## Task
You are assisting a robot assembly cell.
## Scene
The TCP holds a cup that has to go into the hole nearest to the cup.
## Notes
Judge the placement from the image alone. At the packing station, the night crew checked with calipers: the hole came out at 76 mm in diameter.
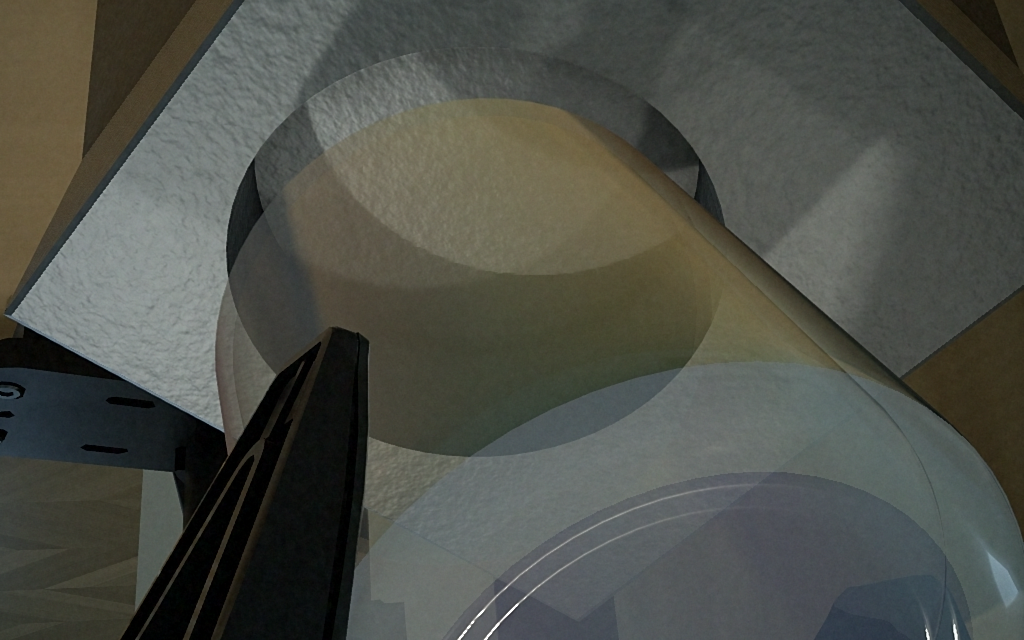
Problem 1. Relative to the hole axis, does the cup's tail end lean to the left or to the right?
right
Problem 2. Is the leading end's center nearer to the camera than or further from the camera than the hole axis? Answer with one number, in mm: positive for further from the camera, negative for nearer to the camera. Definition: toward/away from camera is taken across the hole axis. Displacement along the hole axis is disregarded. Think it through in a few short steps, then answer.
Leading end at (475, 349), hole at (478, 277)
Gap along the axis ≈ 18.4 mm
Pushed straight in, it lands at (475, 273)
Its miss has a component of 4.4 px nearer to the camera
Scale that way ≈ 5.32 px/mm
Offset = 4.4 / 5.32 = 0.8 mm
Answer: -0.8
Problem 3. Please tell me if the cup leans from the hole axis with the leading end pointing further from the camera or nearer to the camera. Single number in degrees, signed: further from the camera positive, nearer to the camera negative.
15
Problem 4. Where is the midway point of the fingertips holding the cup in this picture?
(635, 497)
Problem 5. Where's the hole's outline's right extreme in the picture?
(725, 277)
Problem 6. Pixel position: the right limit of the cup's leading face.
(710, 326)
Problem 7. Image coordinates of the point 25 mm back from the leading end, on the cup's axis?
(521, 431)
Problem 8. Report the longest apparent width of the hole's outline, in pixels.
501
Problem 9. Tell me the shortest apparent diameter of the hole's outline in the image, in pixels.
407
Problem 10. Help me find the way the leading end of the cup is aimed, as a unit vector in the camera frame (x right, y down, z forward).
[-0.25, -0.38, 0.89]
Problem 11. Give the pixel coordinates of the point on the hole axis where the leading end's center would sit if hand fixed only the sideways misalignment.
(478, 353)
